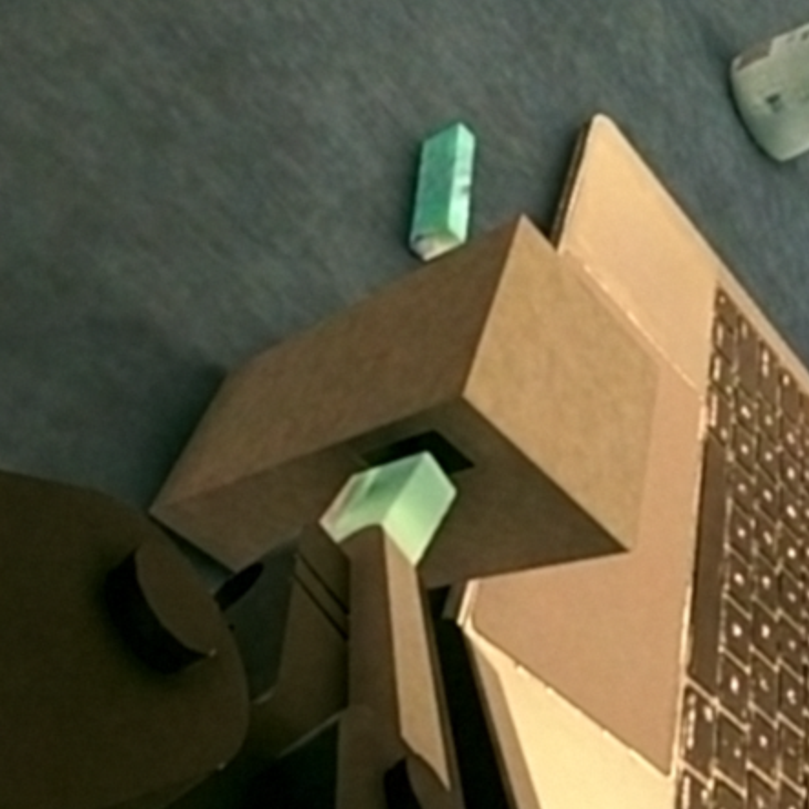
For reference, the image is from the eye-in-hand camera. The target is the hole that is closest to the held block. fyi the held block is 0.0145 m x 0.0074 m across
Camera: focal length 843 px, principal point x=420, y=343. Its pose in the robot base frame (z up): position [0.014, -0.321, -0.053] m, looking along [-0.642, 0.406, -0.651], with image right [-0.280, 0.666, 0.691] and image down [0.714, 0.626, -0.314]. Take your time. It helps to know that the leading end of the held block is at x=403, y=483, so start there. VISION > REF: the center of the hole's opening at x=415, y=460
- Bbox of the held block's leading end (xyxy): [352, 449, 458, 513]
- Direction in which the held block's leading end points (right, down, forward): [0.39, -0.50, 0.77]
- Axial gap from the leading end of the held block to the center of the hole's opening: 5.3 mm

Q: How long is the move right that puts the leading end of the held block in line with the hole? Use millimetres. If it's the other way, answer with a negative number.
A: 0.6

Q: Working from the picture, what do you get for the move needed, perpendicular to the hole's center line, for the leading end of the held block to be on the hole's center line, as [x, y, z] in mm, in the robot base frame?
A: [0.0, 1.6, -1.3]

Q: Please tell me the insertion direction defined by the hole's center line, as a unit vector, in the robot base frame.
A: [-1.00, 0.00, 0.00]

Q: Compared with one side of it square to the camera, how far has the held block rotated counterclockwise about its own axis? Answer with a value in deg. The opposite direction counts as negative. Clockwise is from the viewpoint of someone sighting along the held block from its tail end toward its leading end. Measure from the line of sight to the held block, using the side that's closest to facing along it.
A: -30

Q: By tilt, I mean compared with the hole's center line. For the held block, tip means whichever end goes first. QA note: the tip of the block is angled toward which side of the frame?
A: Right

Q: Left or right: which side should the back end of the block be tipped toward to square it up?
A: Right
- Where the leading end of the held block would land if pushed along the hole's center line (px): x=414, y=452

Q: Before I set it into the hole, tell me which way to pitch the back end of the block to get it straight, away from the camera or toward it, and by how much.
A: Away from the camera by 12°

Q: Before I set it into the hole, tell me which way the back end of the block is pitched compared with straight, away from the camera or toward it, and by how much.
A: Toward the camera by 12°

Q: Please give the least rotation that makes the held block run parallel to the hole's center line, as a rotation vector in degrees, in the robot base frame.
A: [0, 4, 15]
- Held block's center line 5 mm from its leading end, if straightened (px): x=392, y=513

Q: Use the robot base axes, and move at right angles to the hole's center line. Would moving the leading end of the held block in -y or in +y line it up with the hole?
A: +y

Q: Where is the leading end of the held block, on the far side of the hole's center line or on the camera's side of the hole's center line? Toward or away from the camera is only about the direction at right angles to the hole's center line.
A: Camera's side

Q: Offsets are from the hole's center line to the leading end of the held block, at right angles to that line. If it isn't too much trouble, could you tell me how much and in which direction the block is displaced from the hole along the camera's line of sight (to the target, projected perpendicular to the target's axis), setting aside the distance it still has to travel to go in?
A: 1.9 mm toward the camera
